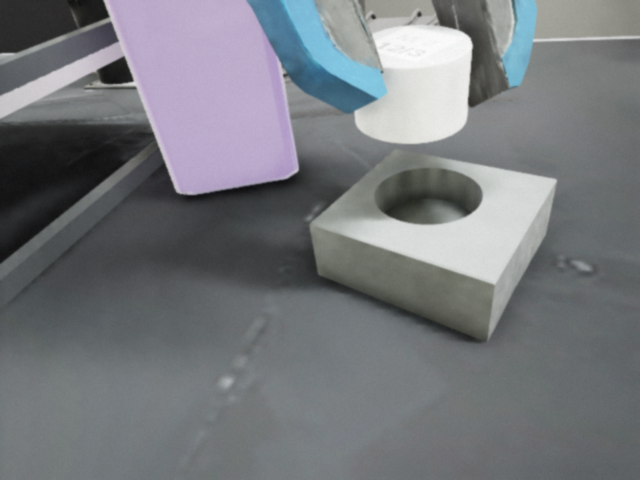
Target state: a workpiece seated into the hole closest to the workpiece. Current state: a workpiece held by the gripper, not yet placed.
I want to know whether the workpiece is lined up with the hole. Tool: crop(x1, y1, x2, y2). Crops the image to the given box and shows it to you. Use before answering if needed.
crop(290, 0, 580, 290)
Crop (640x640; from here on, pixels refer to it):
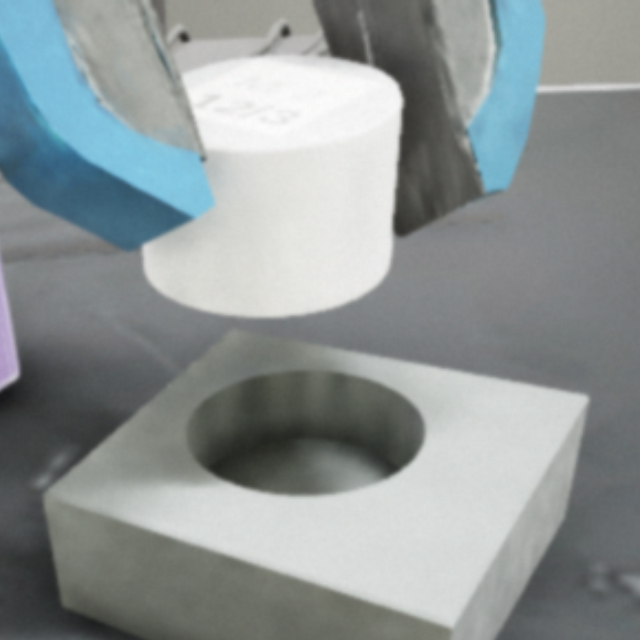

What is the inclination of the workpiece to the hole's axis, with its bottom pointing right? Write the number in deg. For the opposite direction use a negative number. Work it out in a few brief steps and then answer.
Bottom at (264,258)
20 mm back along its center line: (266,141)
If it were straight, that would be at (263,138)
The difference has a component of 3.3 px right
At about 6.47 px/mm, that's 3.3 / 6.47 = 0.5 mm
Its top leans asin(0.5 / 20) = 1° that way, so its bottom points left
Final answer: -1

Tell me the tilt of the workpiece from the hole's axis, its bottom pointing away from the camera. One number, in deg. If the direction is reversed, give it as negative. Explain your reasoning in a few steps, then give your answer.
If it were straight, the workpiece would be seen about 67° from end-on
It's seen about 63° from end-on
Its top leans 67 - 63 = 4° closer to the camera, so its bottom points farther from the camera
Final answer: 4

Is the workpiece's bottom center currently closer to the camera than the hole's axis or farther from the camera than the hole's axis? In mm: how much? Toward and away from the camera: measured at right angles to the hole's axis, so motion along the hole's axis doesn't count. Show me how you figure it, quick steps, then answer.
Bottom at (264,258), hole at (302,427)
Gap along the axis ≈ 32.4 mm
Pushed straight in, it lands at (266,421)
Its miss has a component of 7.4 px farther from the camera
Scale that way ≈ 2.81 px/mm
Offset = 7.4 / 2.81 = 2.6 mm
Final answer: 2.6 mm farther
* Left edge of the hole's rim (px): (184,430)
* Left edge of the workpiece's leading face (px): (144,262)
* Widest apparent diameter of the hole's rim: 240 px
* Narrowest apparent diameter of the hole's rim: 125 px
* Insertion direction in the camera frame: [0.13, 0.79, 0.60]
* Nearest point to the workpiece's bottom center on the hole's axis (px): (304,262)
